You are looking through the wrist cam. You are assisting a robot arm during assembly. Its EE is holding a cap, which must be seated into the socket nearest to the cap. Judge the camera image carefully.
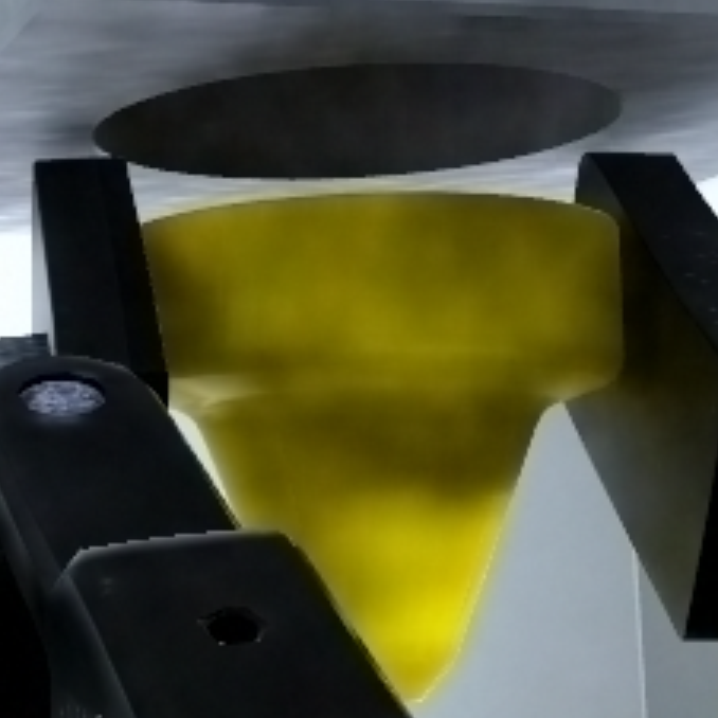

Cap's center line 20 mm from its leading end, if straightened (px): (372, 497)

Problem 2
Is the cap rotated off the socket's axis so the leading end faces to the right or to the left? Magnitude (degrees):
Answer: 1° right

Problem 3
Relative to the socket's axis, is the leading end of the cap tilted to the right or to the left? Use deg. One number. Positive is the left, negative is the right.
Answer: -1
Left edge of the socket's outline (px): (94, 143)
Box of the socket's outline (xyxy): [93, 62, 622, 179]
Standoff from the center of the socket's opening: 8.2 mm
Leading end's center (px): (360, 237)

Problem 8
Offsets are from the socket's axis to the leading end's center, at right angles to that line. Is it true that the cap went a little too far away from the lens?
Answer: Yes

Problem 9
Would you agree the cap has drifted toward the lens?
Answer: No
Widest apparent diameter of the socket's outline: 530 px
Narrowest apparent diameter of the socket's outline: 113 px
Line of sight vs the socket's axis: 78°
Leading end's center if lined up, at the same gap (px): (357, 233)
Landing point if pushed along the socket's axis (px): (355, 133)
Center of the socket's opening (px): (352, 128)
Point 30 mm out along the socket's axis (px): (370, 520)
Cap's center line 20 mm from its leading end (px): (368, 497)
